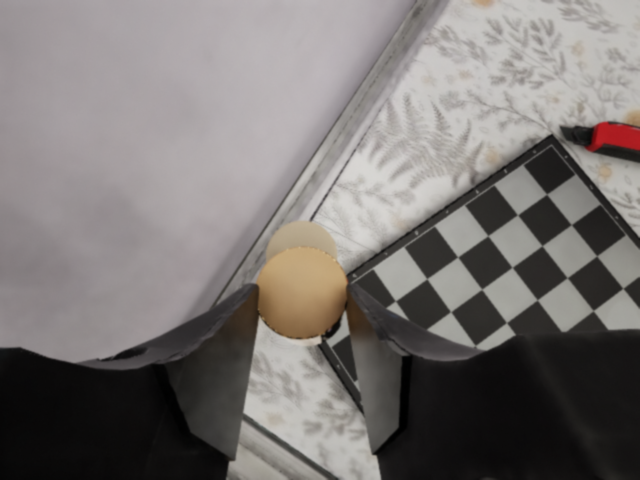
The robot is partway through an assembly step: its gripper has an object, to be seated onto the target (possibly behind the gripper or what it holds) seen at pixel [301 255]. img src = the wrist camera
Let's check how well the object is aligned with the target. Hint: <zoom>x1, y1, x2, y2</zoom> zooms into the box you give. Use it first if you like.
<zoom>170, 110, 500, 440</zoom>
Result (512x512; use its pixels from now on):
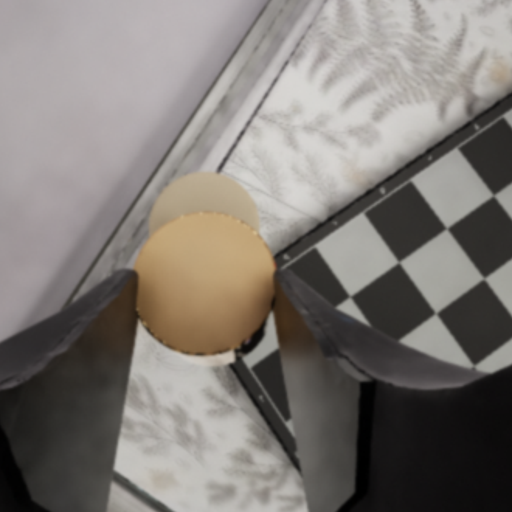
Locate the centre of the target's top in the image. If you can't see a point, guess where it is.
(204, 225)
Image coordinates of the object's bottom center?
(213, 303)
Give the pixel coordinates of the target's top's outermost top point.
(204, 170)
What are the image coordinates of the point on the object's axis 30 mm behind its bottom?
(205, 284)
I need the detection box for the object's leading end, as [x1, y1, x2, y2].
[154, 246, 272, 365]
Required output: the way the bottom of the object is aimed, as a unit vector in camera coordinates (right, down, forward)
[0.04, 0.39, 0.92]
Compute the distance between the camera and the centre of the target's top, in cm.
18.8 cm
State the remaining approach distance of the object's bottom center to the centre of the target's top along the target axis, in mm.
Unclear from nearly end-on: roughly 0 to 15 mm. A look from the side would help.
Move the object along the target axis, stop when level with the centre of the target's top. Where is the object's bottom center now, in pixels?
(214, 302)
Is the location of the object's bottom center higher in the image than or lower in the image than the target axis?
lower
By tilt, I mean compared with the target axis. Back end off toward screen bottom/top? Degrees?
Toward screen top, 14°
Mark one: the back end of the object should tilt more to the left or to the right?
right
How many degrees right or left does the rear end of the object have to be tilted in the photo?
2° right.
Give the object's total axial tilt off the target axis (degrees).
15°
